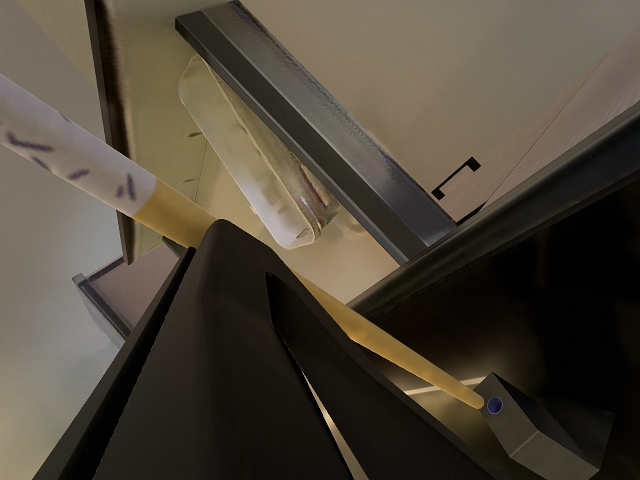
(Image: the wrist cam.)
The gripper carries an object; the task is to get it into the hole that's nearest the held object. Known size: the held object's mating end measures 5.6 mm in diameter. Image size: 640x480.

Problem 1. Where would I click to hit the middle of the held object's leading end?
(478,402)
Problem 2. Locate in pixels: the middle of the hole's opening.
(494,405)
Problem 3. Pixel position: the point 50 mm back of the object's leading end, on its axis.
(420,366)
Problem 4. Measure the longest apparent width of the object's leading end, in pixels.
14 px
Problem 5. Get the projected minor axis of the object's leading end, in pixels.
13 px
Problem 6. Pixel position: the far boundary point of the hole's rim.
(488,401)
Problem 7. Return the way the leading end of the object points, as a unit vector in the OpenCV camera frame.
[0.62, 0.48, 0.61]
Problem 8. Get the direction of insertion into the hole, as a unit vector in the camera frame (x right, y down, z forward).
[0.78, 0.55, 0.30]
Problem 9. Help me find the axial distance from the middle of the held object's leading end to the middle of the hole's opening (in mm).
4.3 mm
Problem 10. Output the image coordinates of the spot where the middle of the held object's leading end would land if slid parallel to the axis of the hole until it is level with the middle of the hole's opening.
(485,406)
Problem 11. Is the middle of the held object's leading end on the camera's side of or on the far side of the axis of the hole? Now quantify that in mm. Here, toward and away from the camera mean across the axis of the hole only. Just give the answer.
Far side, 3.5 mm
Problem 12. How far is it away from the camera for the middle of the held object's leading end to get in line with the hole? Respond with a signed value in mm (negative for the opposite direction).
-3.5
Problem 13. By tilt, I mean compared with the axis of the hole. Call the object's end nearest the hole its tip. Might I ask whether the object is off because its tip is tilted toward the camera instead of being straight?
No
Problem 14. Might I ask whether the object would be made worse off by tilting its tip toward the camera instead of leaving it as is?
No
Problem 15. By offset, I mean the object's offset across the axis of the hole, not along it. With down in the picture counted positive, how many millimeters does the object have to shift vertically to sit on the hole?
-2.6 mm
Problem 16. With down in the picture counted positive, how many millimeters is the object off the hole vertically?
2.6 mm
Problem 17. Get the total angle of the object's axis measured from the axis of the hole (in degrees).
20 degrees
